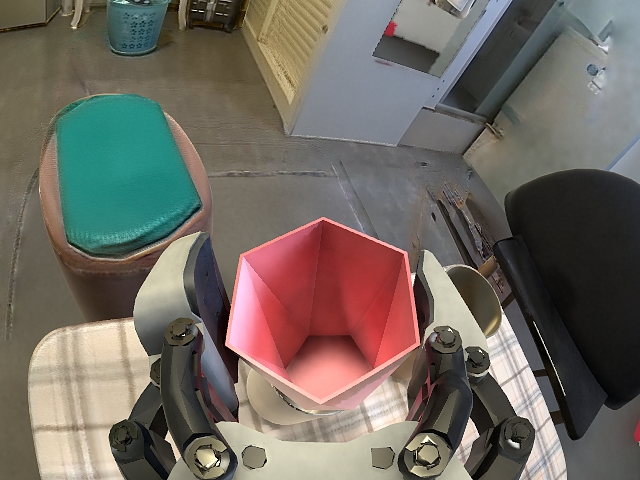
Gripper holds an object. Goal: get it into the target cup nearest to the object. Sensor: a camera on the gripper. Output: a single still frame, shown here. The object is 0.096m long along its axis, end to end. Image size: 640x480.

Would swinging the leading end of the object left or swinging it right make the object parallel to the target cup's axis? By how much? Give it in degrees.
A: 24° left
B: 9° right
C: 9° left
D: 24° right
A
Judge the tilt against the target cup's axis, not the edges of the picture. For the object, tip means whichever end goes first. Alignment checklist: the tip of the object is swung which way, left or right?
right
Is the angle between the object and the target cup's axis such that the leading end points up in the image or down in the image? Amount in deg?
1° down
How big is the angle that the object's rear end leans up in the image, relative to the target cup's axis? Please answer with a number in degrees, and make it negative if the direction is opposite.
1
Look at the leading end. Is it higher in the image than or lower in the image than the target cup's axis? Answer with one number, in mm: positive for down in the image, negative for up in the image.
11
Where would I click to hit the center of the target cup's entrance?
[319, 362]
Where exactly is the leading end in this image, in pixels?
[329, 371]
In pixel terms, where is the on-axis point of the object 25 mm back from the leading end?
[328, 359]
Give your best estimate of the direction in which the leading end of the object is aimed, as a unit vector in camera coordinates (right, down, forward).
[0.05, 0.61, 0.79]
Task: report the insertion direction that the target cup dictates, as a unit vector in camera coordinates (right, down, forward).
[-0.36, 0.57, 0.74]
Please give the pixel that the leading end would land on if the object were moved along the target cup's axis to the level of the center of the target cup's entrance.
[318, 378]
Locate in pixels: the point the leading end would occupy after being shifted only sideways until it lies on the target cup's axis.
[329, 354]
